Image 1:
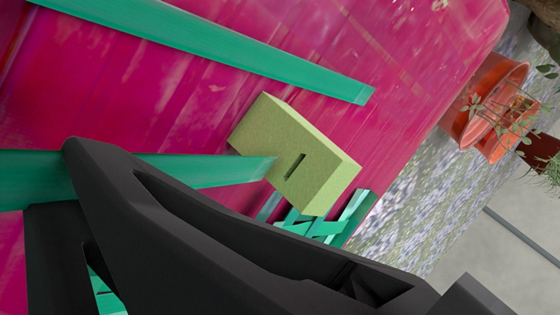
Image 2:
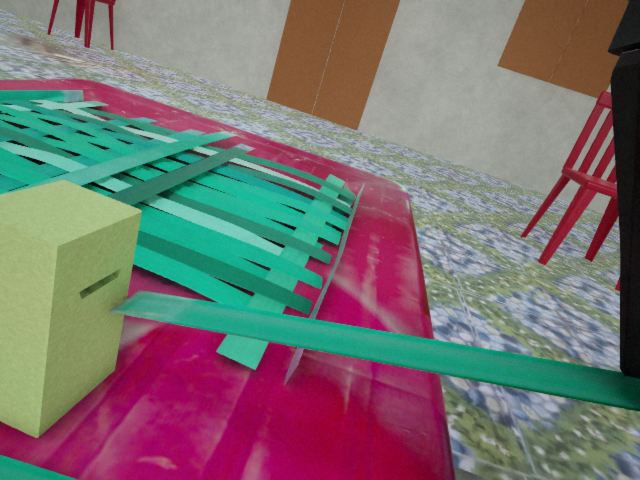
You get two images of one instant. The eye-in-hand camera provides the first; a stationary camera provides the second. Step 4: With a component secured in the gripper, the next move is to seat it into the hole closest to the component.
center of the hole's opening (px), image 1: x=293, y=166
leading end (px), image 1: x=270, y=168
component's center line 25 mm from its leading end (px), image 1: x=253, y=169
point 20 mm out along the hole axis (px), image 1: x=274, y=161
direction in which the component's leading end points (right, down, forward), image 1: [0.28, 0.01, 0.96]
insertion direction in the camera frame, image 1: [0.47, 0.14, 0.87]
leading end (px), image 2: x=123, y=300
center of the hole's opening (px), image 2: x=101, y=283
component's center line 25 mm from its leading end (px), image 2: x=198, y=314
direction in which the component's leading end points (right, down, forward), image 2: [-0.97, -0.13, 0.22]
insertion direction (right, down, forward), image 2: [-0.93, -0.35, 0.11]
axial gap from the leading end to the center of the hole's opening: 2.6 mm
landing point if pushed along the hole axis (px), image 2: x=116, y=297
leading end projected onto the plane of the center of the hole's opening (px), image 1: x=272, y=169
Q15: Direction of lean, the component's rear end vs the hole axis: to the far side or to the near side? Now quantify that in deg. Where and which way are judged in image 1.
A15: near side, 14°
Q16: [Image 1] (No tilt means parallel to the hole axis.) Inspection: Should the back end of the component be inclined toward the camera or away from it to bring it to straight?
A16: The back end should be inclined 14° away from the camera.
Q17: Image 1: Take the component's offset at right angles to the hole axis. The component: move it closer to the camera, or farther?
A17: Closer
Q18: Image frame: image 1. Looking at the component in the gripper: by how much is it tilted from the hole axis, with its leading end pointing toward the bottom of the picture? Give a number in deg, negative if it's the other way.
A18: -5
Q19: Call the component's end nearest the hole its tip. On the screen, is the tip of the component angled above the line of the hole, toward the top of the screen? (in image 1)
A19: Yes
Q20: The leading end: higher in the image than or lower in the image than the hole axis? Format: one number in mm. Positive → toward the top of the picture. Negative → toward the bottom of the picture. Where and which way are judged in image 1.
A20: -3.9
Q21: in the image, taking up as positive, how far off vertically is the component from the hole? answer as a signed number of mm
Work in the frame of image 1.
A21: -3.9 mm
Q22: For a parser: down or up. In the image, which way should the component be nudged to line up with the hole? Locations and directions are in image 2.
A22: up
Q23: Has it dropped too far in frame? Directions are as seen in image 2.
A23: Yes
